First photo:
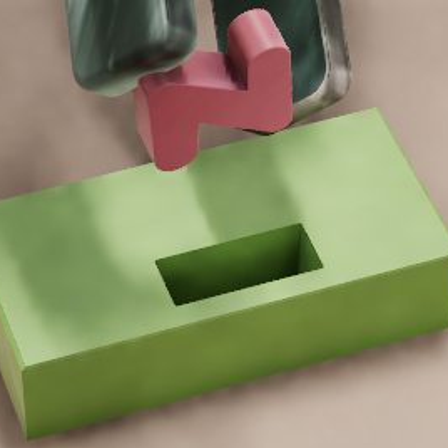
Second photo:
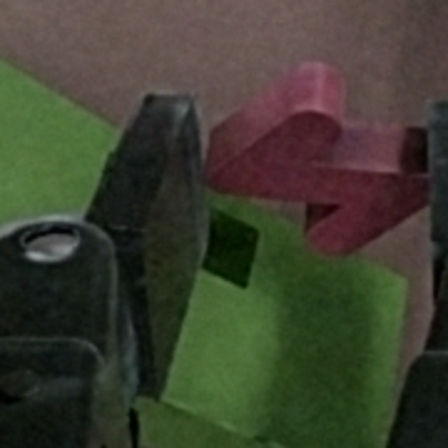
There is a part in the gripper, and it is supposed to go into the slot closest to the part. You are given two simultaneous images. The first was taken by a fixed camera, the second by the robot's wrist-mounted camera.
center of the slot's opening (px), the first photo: (239, 264)
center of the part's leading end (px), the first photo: (215, 134)
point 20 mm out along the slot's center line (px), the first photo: (241, 180)
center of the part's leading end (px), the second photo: (268, 202)
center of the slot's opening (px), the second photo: (177, 221)
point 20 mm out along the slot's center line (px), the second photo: (246, 169)
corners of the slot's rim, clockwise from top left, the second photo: (109, 150), (260, 231), (246, 290), (89, 209)
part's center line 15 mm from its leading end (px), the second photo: (342, 150)
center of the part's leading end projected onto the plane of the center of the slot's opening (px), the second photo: (179, 264)
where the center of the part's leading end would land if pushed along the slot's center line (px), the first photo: (213, 239)
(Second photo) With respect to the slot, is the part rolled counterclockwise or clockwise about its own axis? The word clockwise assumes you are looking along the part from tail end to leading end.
counterclockwise
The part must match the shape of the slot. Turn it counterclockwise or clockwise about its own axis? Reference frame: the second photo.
clockwise
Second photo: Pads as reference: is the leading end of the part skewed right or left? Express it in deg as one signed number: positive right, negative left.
-44
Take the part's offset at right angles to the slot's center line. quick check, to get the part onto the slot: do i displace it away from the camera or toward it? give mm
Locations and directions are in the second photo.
away from the camera, 4.6 mm
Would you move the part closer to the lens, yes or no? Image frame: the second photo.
No
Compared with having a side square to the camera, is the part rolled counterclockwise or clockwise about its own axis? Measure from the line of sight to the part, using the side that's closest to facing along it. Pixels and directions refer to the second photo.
counterclockwise
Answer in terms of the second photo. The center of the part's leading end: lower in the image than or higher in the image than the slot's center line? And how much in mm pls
5.3 mm lower
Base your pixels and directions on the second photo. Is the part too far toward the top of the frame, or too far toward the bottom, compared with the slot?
Too far toward the bottom
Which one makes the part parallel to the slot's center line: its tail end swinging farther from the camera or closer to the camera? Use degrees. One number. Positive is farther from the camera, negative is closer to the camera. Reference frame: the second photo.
-10
